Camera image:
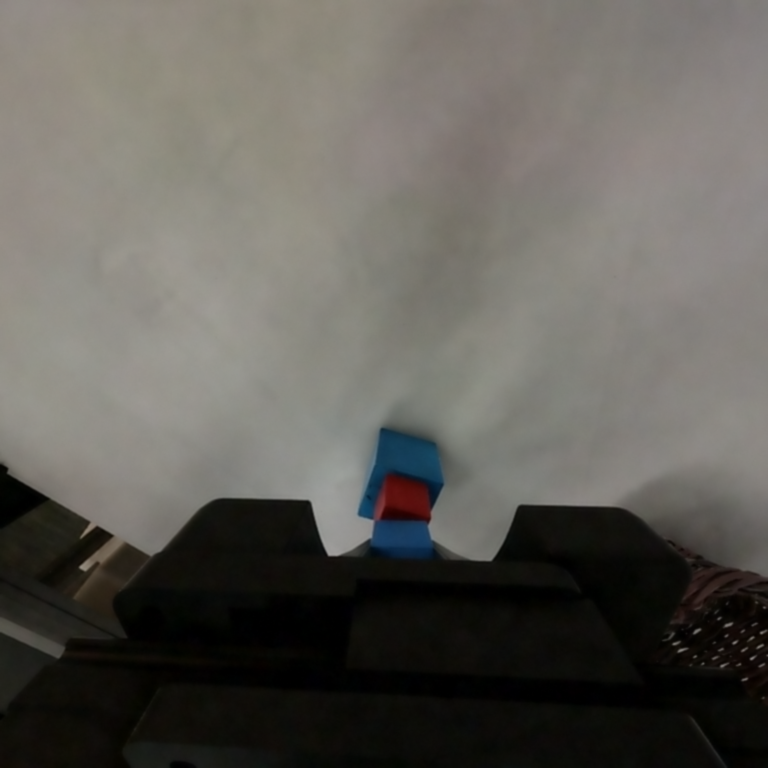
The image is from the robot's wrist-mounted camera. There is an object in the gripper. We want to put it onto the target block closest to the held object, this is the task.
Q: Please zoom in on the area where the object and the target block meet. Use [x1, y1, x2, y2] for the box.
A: [320, 480, 450, 610]
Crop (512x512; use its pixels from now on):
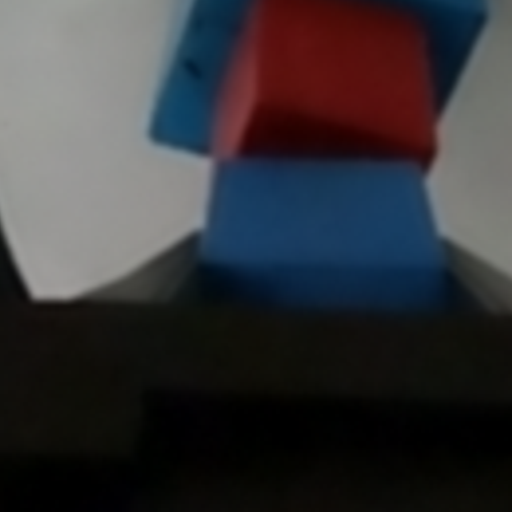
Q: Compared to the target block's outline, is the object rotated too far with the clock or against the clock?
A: against
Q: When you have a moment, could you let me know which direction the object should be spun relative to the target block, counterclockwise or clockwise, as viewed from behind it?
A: Clockwise
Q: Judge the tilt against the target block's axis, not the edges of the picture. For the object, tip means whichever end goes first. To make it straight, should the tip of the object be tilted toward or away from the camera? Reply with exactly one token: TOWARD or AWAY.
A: TOWARD
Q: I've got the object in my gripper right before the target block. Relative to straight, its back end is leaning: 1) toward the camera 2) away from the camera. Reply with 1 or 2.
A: 1
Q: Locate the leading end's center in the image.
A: [317, 263]
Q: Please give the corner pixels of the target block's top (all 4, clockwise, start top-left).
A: [255, 99], [442, 151], [376, 286], [200, 239]
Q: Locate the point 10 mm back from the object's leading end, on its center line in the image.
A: [318, 303]
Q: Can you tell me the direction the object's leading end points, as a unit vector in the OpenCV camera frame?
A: [0.05, 0.07, 1.00]
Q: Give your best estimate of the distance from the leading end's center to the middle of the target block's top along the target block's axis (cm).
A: 1.1 cm
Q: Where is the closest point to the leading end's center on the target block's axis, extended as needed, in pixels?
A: [317, 262]
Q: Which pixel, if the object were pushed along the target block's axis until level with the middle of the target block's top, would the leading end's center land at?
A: [318, 197]
